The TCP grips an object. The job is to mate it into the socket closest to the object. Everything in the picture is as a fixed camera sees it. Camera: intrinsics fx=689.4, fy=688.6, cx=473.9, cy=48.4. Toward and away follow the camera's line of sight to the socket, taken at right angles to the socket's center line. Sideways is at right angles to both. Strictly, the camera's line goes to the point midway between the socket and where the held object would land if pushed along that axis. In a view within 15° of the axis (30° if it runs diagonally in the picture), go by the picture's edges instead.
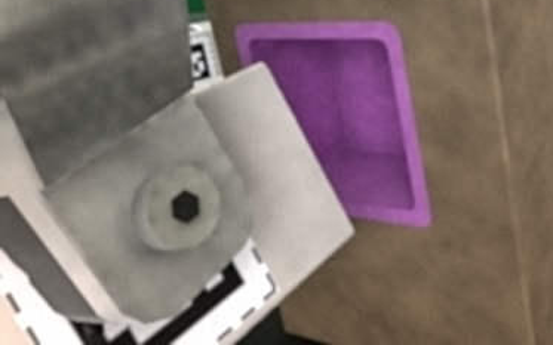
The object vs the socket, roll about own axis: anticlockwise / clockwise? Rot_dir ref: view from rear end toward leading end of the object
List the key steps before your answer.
Across its leading end, its midline runs from [209, 88] to [296, 248]
Matched to the socket, that would run from [230, 83] to [275, 248]
So it's rolled about 20° anticlockwise
Answer: Anticlockwise

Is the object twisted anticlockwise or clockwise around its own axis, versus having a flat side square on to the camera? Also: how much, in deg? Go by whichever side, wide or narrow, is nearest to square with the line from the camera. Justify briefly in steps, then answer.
Across its leading end, its midline runs from [209, 88] to [296, 248]
Square to the camera, that would run from [202, 92] to [304, 245]
So it's rolled about 8° clockwise
Answer: Clockwise, 8 deg

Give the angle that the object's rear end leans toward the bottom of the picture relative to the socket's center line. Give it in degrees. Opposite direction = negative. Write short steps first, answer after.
Leading end at [253, 169]
30 mm back along its center line: [84, 279]
If it were straight, that would be at [80, 272]
The difference has a component of 7.6 px toward the bottom of the picture
At about 7.84 px/mm, that's 7.6 / 7.84 = 1.0 mm
Its rear end leans asin(1.0 / 30) = 2° that way, so its leading end points toward the top of the picture
Answer: 2

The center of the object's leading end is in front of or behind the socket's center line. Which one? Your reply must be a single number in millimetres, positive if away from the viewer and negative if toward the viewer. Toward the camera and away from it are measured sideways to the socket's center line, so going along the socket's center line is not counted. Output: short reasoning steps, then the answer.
Leading end at [253, 169], socket at [329, 123]
Gap along the axis ≈ 19.2 mm
Pushed straight in, it lands at [329, 124]
Its miss has a component of 0.8 px away from the viewer
Scale that way ≈ 3.77 px/mm
Offset = 0.8 / 3.77 = 0.2 mm
Answer: 0.2
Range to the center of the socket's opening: 13.2 cm
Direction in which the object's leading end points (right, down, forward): [0.45, -0.32, 0.83]
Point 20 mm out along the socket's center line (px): [250, 170]
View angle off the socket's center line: 47 deg
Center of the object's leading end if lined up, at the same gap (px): [254, 167]
